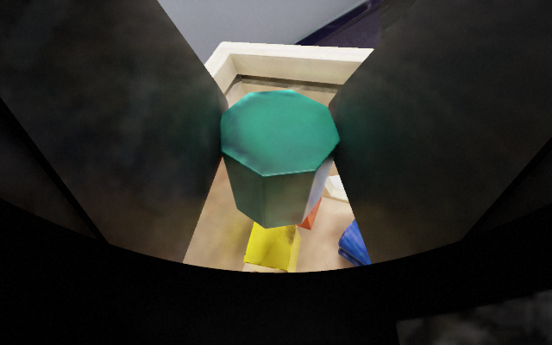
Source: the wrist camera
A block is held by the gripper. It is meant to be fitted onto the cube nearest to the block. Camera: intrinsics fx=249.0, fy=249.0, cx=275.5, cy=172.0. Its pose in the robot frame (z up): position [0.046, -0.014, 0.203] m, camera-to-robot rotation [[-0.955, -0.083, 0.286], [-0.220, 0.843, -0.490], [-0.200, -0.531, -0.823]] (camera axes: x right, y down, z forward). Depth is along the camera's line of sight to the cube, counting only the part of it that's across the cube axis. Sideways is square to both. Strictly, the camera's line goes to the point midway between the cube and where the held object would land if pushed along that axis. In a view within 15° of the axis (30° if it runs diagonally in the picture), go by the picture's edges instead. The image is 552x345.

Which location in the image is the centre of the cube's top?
[269, 243]
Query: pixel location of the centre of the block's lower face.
[276, 188]
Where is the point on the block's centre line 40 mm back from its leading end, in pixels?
[278, 126]
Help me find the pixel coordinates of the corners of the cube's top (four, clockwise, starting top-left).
[254, 218], [296, 224], [287, 271], [242, 262]
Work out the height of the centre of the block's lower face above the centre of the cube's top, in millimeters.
59.3 mm
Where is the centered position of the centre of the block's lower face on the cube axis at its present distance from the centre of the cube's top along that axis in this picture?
[241, 204]
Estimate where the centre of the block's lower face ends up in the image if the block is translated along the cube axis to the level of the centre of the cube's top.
[294, 232]
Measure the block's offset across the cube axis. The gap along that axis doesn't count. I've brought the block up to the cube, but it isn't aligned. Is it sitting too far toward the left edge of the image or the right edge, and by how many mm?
The right edge, 17.5 mm
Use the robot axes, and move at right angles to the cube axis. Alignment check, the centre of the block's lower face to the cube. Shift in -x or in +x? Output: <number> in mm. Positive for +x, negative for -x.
+14.7
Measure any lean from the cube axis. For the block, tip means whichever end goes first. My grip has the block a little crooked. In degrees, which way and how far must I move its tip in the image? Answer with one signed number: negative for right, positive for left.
-11°
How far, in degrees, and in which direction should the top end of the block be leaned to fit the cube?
11° to the left
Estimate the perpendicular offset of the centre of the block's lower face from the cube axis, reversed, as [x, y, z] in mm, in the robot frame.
[14.7, 9.8, 0.0]
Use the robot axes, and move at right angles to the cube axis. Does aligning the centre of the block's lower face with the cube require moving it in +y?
yes
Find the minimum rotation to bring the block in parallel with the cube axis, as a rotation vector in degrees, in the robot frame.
[-4, 12, 0]
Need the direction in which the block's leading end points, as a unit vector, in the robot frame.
[0.21, 0.07, -0.98]
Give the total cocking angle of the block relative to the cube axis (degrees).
13°
